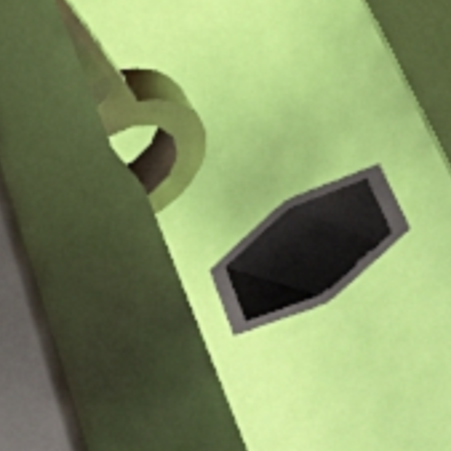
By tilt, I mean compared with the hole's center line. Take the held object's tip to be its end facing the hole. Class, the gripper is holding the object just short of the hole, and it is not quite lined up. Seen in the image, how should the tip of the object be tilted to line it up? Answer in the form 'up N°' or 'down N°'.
up 20°
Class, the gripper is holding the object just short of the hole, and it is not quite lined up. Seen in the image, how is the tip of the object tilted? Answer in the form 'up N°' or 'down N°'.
down 20°
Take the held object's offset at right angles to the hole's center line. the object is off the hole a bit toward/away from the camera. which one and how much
away, 8 mm
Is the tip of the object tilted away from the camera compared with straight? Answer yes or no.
yes
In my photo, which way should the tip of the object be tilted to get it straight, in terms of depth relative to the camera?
Toward the camera
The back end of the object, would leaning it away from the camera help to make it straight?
Yes
